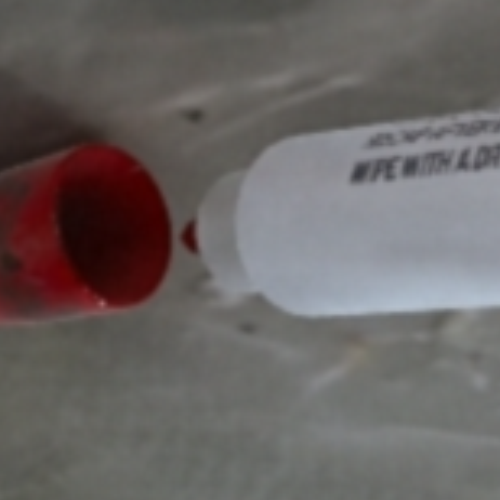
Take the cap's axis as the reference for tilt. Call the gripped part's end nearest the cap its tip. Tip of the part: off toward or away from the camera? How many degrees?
Away, 14°
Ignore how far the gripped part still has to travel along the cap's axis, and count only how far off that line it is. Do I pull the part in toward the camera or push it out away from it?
Push it out away from the camera, 1 mm.
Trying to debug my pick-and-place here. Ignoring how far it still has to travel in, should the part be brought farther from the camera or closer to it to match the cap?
Farther
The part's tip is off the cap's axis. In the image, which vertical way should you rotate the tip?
Down
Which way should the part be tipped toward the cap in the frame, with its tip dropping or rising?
dropping
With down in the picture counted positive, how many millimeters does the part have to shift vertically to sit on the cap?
-2 mm
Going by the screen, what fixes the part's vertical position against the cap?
Bring it higher
